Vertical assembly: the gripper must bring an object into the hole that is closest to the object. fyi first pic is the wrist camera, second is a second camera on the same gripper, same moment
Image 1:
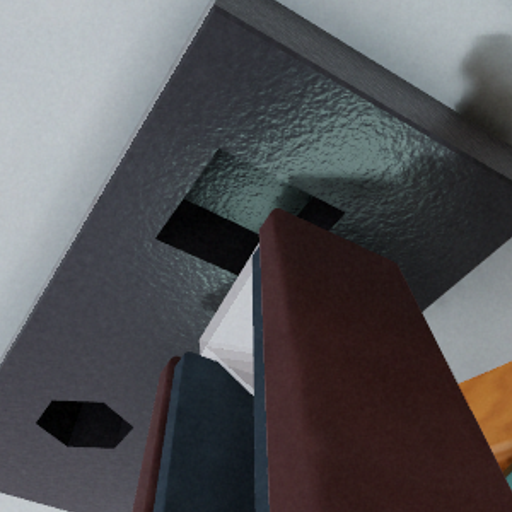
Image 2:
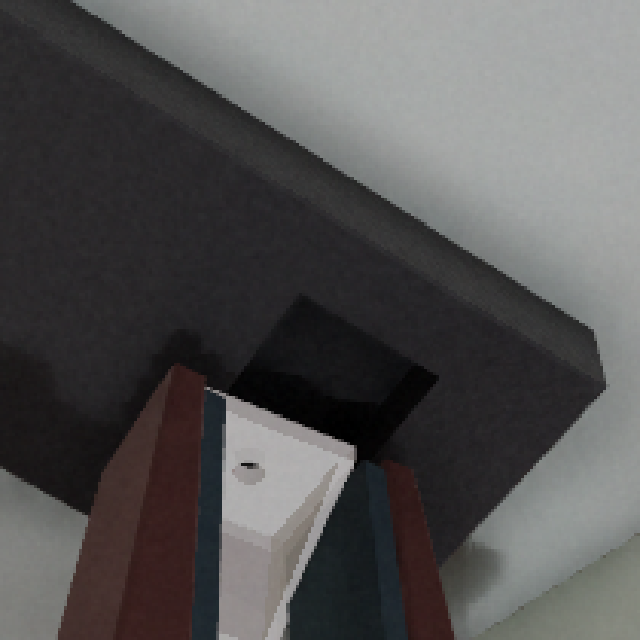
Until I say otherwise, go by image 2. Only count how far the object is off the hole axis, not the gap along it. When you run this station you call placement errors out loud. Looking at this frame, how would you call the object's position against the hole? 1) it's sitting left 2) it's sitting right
1

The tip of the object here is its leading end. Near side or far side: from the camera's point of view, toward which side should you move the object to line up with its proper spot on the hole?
Near side

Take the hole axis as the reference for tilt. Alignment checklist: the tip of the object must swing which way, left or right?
right

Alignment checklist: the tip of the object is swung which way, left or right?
left

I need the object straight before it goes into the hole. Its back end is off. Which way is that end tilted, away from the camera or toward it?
Away from the camera.

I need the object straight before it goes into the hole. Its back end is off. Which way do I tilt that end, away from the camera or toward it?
Toward the camera.

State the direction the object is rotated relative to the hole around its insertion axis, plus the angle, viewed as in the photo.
counterclockwise, 4°
